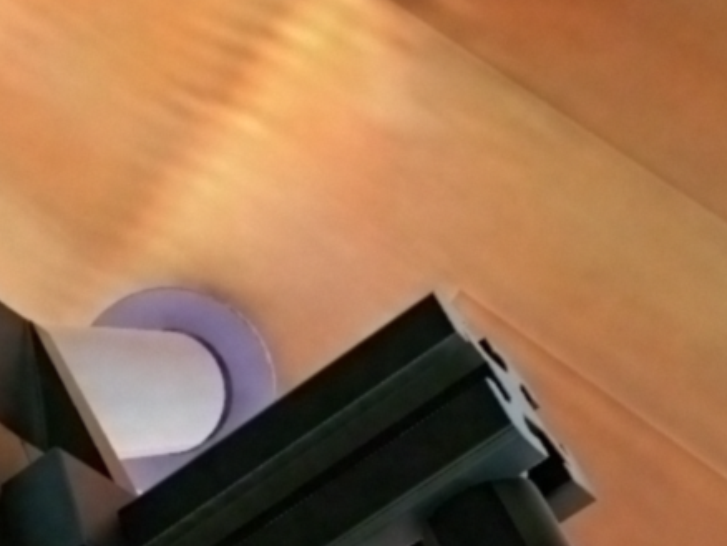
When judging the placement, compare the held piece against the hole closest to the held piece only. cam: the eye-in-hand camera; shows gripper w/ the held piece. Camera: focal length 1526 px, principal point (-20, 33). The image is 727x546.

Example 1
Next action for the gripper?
Swing the held piece's back end 18 degrees right, pivoting on its leading end. Then push it straight in.

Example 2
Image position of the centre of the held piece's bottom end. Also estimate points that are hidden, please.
(169, 391)

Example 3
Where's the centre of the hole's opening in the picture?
(170, 390)

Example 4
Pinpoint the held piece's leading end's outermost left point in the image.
(115, 391)

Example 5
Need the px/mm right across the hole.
7.6

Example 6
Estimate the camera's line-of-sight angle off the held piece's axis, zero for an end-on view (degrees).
22

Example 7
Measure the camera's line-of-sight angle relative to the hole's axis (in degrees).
4

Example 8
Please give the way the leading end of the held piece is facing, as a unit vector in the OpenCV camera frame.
[0.48, 0.19, 0.86]

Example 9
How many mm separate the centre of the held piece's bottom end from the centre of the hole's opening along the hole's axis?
Hard to tell when looking along the axis: about 0 to 13 mm. A side view would help.

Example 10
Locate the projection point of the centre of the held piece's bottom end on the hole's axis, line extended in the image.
(167, 392)
